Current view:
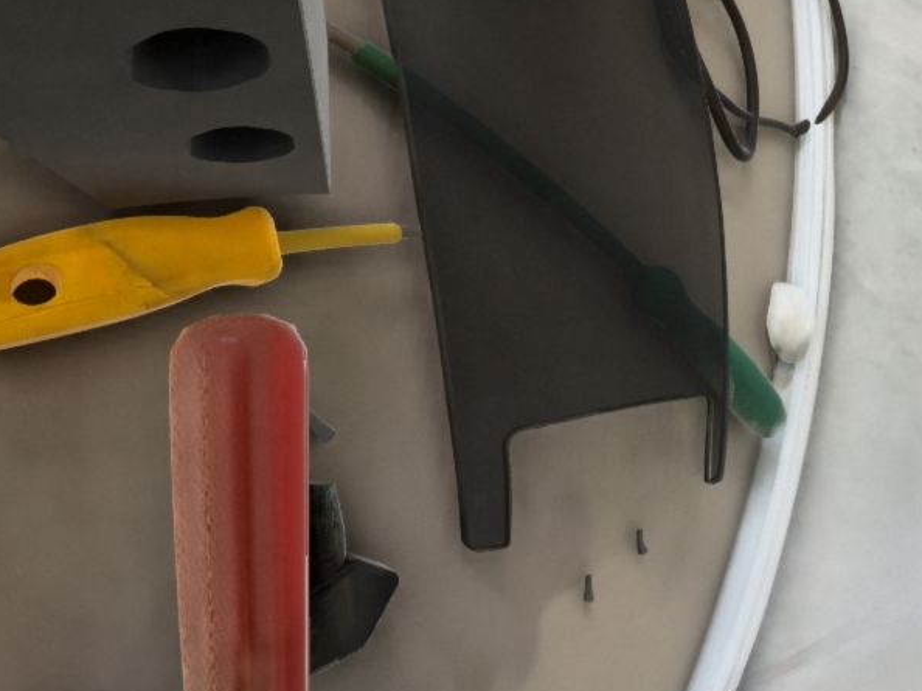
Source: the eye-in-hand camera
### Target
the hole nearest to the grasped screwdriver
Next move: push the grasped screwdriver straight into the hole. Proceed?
No. Shift the grasped screwdriver 5.5 mm left and 4.4 mm closer to the camera. Then guide it straight in.
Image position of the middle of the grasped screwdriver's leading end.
(238, 312)
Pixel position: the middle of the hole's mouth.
(196, 62)
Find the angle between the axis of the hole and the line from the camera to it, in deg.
62 degrees
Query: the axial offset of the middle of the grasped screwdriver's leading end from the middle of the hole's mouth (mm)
34.1 mm
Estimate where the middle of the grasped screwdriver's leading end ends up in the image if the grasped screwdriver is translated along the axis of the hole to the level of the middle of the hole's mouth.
(238, 75)
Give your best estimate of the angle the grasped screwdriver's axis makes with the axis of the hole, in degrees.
0 degrees
